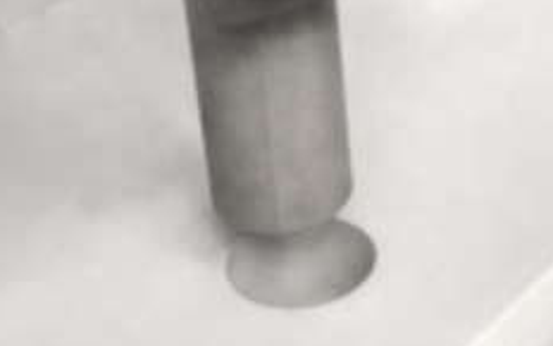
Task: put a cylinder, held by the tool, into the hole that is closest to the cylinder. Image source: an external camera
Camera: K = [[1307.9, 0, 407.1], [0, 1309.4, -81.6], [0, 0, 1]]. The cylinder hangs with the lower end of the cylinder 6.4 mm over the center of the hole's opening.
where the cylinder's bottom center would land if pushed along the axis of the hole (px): (287, 241)
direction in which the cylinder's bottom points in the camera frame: [0.06, 0.92, 0.39]

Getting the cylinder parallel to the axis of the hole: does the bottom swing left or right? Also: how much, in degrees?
0°
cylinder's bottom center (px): (283, 194)
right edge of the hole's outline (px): (375, 249)
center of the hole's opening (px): (300, 258)
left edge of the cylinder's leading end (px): (212, 203)
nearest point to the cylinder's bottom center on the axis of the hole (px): (296, 210)
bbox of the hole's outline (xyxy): [226, 214, 375, 307]

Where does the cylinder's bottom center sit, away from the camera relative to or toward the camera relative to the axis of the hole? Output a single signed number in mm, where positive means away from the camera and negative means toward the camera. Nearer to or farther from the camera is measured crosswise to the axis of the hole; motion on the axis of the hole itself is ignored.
3.6

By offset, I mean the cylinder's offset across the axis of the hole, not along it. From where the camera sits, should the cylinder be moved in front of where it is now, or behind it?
in front

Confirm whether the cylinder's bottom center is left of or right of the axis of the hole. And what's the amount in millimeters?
left, 1.3 mm

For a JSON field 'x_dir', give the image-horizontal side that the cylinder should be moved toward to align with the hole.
right
